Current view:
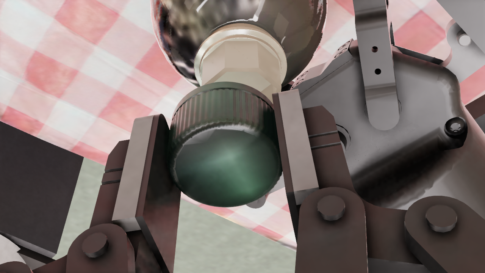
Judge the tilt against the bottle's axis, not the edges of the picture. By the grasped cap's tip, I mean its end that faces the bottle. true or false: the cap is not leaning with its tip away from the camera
false
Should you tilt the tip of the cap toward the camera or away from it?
toward
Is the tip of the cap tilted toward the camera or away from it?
away
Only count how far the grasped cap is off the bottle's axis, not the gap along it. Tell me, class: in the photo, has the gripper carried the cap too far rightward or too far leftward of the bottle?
It has carried it too far leftward.
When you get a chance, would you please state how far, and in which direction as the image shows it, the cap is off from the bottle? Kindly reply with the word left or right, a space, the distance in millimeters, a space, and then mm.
left 4.4 mm
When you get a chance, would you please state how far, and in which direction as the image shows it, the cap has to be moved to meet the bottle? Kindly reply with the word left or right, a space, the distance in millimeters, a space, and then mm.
right 4.4 mm
